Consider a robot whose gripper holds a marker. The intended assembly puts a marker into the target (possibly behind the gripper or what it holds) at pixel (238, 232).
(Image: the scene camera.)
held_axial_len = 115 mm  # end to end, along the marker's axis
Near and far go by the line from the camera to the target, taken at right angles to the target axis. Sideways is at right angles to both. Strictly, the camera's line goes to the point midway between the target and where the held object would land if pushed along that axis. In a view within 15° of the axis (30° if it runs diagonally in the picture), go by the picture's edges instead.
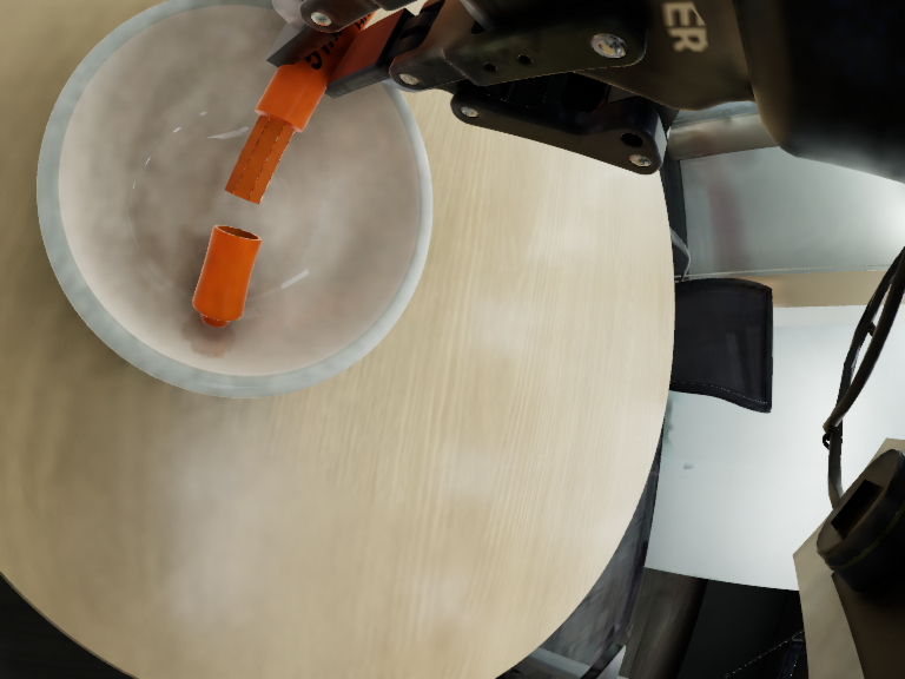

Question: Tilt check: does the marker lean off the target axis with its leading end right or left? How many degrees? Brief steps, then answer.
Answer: Leading end at (242, 197)
50 mm back along its center line: (312, 61)
If it were straight, that would be at (301, 56)
The difference has a component of 12.7 px right
At about 2.94 px/mm, that's 12.7 / 2.94 = 4.3 mm
Its rear end leans asin(4.3 / 50) = 5° that way, so its leading end points left
Answer: Left, 5 degrees
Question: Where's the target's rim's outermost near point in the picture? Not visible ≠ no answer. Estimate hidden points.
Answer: (237, 236)
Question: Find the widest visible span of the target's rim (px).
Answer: 43 px
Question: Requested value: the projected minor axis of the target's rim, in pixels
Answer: 7 px
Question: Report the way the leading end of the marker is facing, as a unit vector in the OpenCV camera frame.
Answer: [-0.45, 0.88, 0.16]
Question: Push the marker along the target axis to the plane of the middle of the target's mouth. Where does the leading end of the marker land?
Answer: (231, 231)
